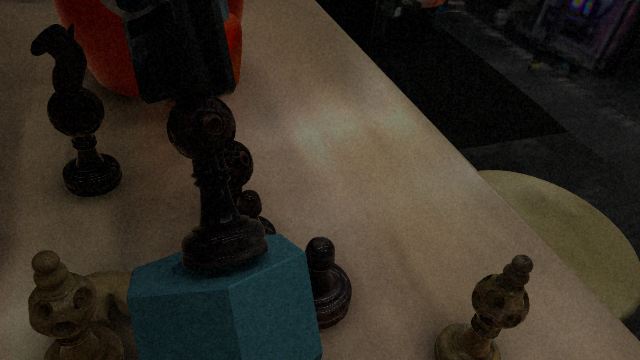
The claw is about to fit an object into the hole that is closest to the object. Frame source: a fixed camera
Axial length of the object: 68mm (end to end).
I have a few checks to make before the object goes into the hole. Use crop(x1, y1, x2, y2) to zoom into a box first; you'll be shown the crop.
crop(60, 30, 390, 360)
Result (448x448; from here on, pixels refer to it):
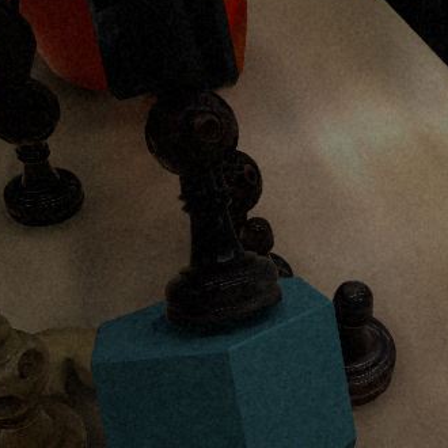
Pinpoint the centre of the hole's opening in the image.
(210, 312)
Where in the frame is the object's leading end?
(226, 308)
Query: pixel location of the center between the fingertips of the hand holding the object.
(179, 92)
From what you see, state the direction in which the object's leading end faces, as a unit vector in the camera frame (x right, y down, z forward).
[0.17, 0.98, 0.10]
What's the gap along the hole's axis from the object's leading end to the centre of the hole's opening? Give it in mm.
2.7 mm
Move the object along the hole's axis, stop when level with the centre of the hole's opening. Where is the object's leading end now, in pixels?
(228, 319)
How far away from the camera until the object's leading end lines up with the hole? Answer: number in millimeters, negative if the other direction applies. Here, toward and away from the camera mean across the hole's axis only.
10.3
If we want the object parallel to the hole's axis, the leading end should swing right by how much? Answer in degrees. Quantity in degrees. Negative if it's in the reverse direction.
-0.2
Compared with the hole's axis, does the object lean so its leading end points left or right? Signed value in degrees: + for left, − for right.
-0.2
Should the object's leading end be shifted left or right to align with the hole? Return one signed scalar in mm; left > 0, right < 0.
4.0
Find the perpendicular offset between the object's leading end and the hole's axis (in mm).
11.1
